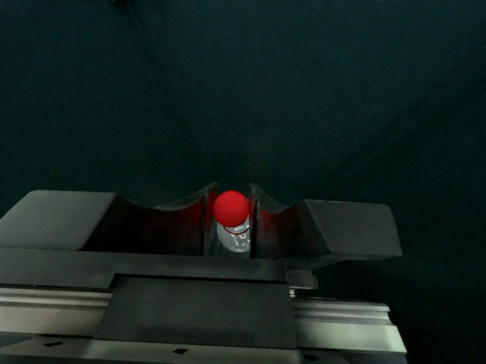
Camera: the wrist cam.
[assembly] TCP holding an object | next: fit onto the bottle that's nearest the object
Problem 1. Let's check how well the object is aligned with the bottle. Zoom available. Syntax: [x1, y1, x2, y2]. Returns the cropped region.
[170, 170, 270, 270]
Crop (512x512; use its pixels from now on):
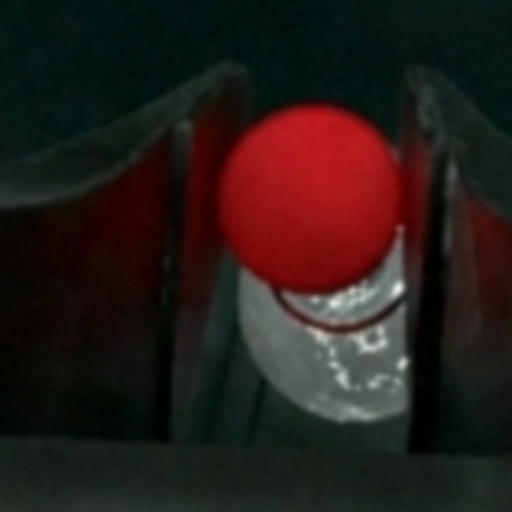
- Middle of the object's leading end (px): x=316, y=205
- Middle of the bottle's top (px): x=336, y=236
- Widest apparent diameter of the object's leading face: 178 px
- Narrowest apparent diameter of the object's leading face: 172 px
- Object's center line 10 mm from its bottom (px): x=311, y=198
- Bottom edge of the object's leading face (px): x=314, y=297
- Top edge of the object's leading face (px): x=318, y=120
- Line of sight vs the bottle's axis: 12 degrees
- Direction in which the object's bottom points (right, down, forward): [0.01, 0.31, 0.95]
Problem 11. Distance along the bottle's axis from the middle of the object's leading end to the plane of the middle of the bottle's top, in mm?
Hard to tell when looking along the axis: about 0 to 14 mm. A look from the side would help.
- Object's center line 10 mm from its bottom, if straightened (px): x=311, y=191
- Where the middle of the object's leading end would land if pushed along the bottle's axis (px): x=318, y=210
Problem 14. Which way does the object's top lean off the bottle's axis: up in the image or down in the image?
Down
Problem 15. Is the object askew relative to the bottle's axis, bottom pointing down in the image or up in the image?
Up
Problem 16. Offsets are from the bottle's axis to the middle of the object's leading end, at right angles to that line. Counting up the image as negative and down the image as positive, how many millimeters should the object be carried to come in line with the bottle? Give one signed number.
+5 mm
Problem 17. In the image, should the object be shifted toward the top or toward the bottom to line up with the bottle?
Toward the bottom
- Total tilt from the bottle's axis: 7 degrees
